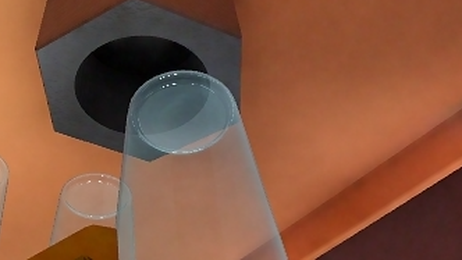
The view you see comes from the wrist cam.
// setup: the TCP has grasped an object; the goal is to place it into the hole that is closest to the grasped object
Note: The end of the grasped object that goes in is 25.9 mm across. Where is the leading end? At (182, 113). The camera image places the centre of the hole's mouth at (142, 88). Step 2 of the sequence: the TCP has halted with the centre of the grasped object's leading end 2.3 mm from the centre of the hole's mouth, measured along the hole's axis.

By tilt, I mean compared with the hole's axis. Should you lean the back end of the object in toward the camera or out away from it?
away
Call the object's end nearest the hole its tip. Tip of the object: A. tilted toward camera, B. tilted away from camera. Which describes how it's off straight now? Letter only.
B
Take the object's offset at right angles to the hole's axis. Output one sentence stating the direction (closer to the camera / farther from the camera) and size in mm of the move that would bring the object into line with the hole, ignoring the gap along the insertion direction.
Move it 5.6 mm closer to the camera.
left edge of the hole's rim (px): (74, 90)
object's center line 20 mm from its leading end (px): (190, 189)
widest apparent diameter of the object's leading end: 109 px
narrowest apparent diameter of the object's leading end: 84 px
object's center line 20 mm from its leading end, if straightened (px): (188, 196)
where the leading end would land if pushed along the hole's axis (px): (181, 105)
